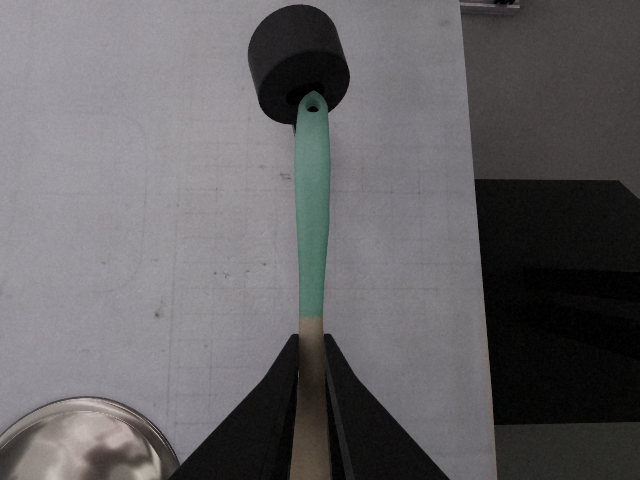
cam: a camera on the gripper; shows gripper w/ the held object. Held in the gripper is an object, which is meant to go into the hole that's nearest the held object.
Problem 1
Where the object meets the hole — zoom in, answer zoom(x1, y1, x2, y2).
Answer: zoom(260, 40, 430, 210)
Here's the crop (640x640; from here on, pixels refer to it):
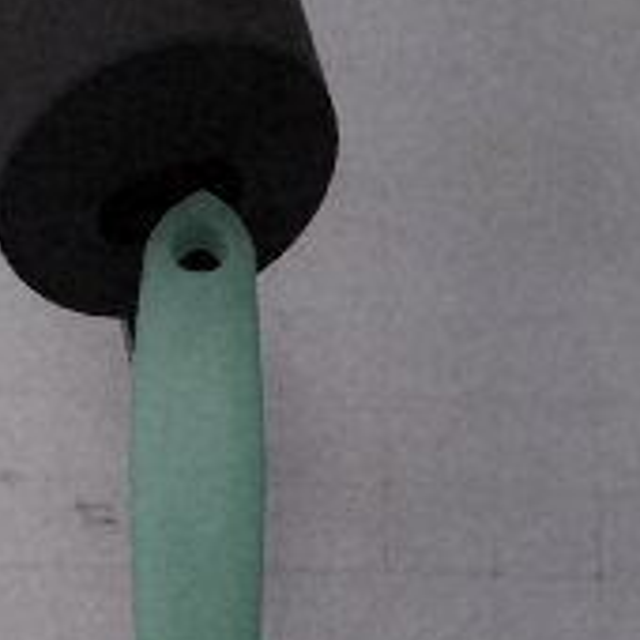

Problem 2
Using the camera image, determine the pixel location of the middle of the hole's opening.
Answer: (170, 206)

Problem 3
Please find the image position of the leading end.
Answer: (202, 205)

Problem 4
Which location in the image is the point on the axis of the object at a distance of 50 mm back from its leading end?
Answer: (201, 571)

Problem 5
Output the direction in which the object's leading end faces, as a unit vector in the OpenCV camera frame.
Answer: [0.00, -1.00, 0.08]

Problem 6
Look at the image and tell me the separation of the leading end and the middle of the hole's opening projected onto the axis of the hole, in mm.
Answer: 1.4 mm

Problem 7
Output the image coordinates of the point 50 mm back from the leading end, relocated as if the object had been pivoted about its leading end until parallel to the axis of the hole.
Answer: (305, 558)

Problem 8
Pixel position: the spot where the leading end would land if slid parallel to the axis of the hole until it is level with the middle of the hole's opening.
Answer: (199, 196)

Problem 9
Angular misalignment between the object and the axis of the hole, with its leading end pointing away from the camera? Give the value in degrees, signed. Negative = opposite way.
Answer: +3

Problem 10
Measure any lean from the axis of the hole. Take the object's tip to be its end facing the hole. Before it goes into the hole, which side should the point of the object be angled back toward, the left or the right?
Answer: It should be angled back toward the left.

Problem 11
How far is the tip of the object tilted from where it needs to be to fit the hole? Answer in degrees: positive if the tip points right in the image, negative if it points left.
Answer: +15°
